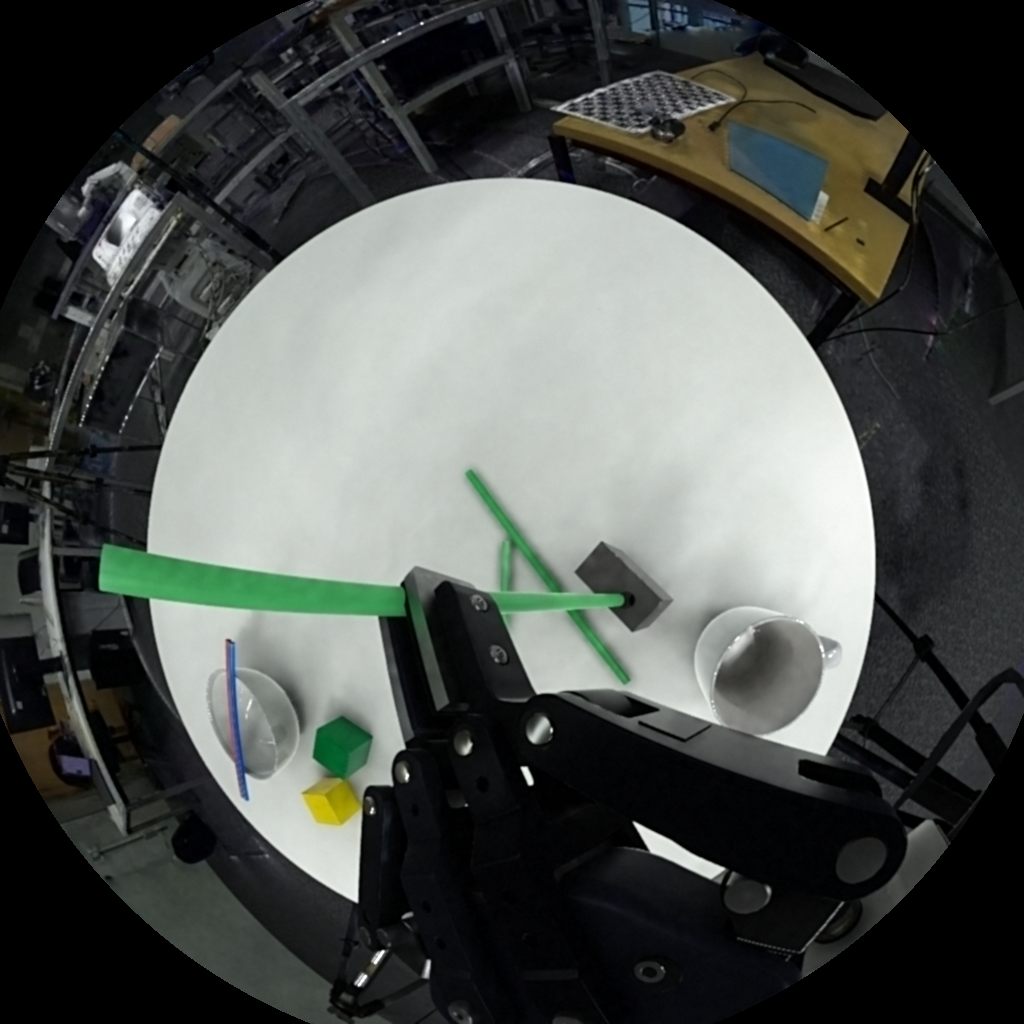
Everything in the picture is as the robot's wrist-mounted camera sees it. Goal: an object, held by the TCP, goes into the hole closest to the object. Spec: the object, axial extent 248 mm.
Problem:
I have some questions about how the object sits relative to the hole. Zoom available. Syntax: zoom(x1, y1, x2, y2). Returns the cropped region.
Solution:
zoom(590, 550, 690, 650)
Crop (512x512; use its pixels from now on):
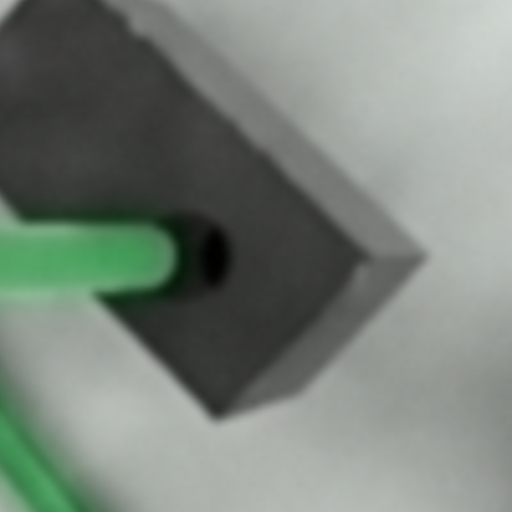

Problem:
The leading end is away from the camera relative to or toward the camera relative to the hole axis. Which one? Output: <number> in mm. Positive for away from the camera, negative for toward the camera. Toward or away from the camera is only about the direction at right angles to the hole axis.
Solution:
4.1

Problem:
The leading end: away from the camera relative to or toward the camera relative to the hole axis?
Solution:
Away

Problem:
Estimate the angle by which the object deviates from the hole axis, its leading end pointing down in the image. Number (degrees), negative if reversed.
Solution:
-1

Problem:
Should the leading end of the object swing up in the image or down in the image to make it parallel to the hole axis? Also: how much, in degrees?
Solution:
Down, 1 deg
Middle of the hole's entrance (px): x=184, y=257
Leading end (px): x=145, y=257
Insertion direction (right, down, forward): [0.53, 0.21, 0.82]
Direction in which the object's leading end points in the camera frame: [0.55, 0.20, 0.81]

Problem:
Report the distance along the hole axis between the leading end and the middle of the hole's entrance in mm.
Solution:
Hard to tell from this far: about 0 to 21 mm. A closer look would settle it.
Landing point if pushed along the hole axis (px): x=154, y=257
